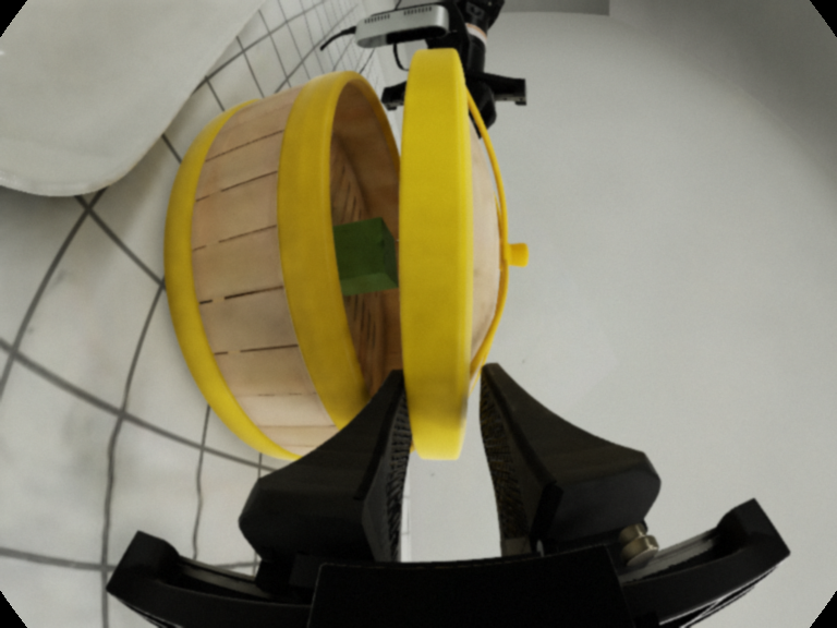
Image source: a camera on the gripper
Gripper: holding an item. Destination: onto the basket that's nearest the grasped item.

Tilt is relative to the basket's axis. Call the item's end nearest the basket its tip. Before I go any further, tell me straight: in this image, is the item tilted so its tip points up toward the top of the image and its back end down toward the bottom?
Yes
